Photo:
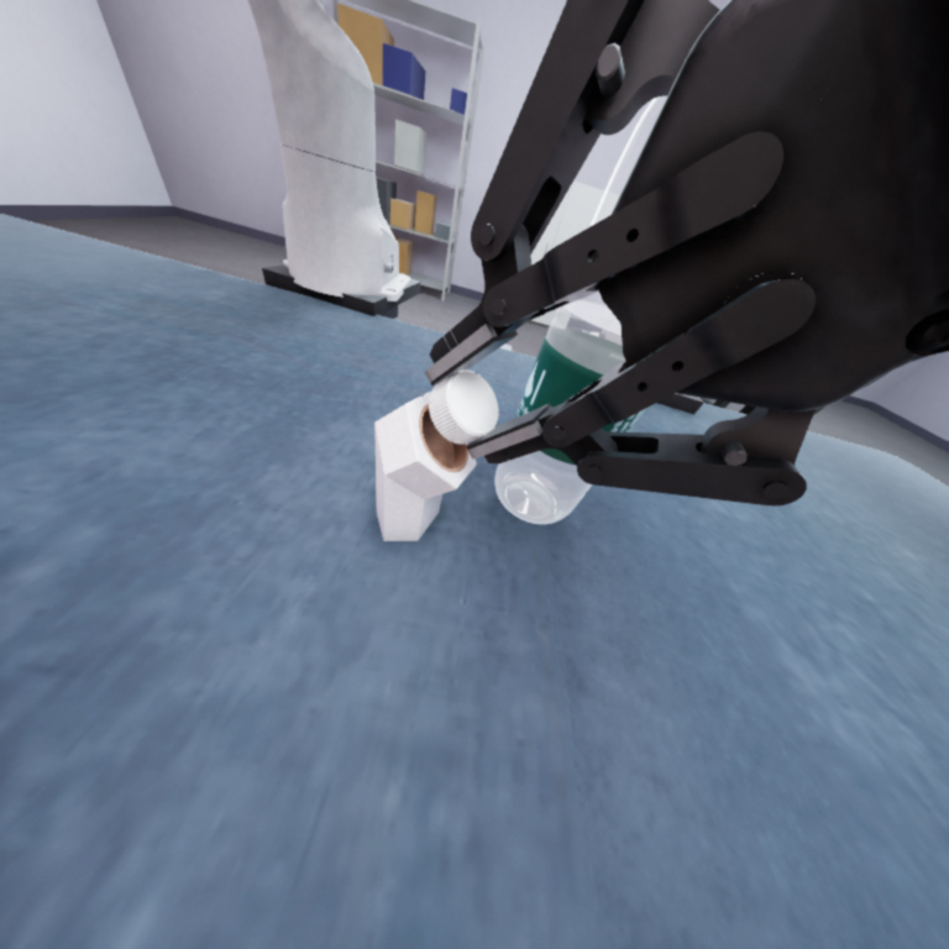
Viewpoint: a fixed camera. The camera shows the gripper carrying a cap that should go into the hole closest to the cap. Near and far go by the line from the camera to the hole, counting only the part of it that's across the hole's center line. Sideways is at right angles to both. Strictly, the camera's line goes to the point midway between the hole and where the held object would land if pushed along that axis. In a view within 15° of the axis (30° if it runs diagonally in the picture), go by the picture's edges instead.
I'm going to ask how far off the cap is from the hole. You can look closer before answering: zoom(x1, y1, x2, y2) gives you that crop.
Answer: zoom(340, 330, 520, 510)
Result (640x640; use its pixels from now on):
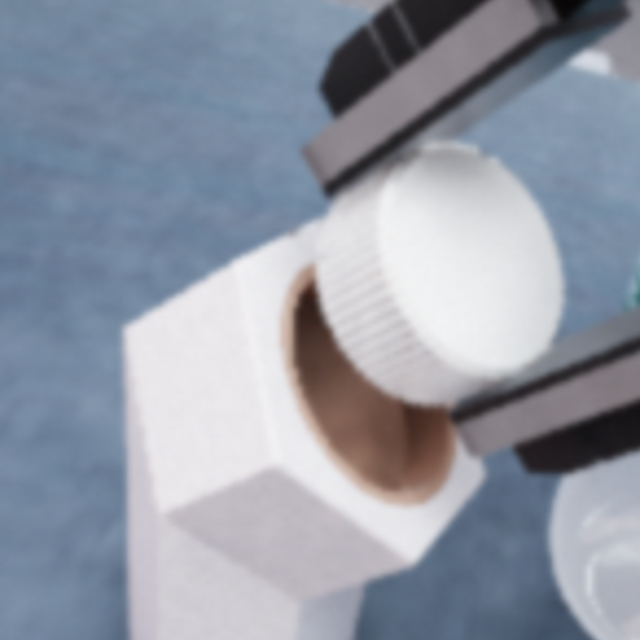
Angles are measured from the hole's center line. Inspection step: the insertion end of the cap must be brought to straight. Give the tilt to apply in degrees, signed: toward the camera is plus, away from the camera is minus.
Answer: 16°
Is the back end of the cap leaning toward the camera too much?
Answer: Yes
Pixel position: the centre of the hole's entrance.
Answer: (376, 381)
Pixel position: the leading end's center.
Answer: (413, 293)
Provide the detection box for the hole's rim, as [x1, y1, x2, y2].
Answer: [291, 272, 448, 493]
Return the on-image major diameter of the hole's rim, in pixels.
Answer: 236
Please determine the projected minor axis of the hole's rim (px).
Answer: 133
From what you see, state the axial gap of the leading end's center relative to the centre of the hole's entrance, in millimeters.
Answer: 11.8
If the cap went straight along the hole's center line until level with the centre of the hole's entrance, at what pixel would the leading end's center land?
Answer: (348, 326)
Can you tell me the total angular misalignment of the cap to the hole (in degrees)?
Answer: 16
